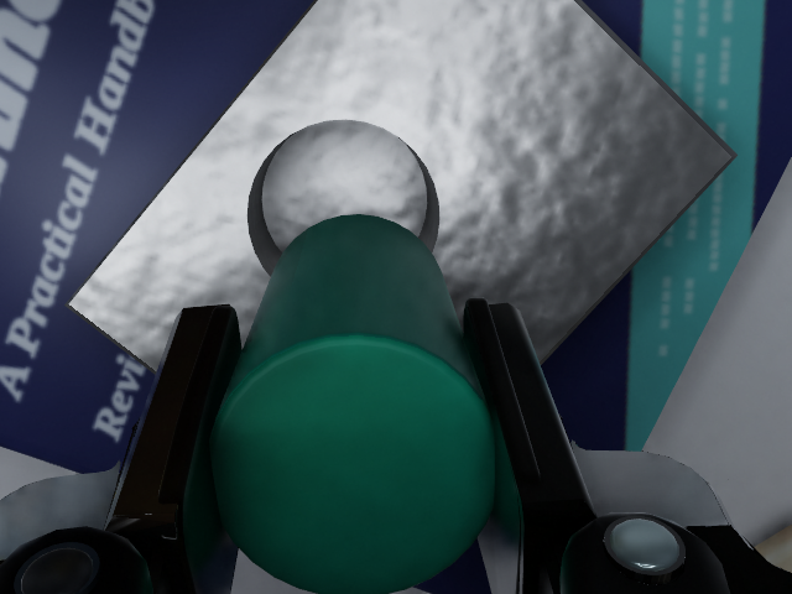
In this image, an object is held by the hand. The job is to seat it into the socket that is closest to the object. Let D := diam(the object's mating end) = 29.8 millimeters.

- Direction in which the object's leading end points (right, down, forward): [-0.04, -0.29, 0.96]
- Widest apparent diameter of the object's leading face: 176 px
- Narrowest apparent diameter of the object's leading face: 167 px
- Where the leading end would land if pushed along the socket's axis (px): (357,298)
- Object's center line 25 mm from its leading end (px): (356,352)
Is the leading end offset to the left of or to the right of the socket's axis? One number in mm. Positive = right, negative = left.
2.1
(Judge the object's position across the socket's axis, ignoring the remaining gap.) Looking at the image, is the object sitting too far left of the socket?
No
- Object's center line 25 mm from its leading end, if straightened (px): (359,341)
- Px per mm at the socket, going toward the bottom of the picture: 6.0
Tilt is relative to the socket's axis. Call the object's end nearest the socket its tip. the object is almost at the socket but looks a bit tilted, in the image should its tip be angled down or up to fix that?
its tip should be angled down.
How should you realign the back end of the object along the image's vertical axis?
Tilt it up
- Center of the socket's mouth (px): (344,217)
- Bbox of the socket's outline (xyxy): [247, 120, 438, 310]
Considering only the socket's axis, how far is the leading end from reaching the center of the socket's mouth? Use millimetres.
Hard to tell when looking along the axis: probably 0 to 4 mm. A side view would help.
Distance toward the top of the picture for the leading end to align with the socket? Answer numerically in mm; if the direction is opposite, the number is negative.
13.8
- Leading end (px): (357,299)
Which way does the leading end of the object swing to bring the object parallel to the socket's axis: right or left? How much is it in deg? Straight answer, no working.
1° left
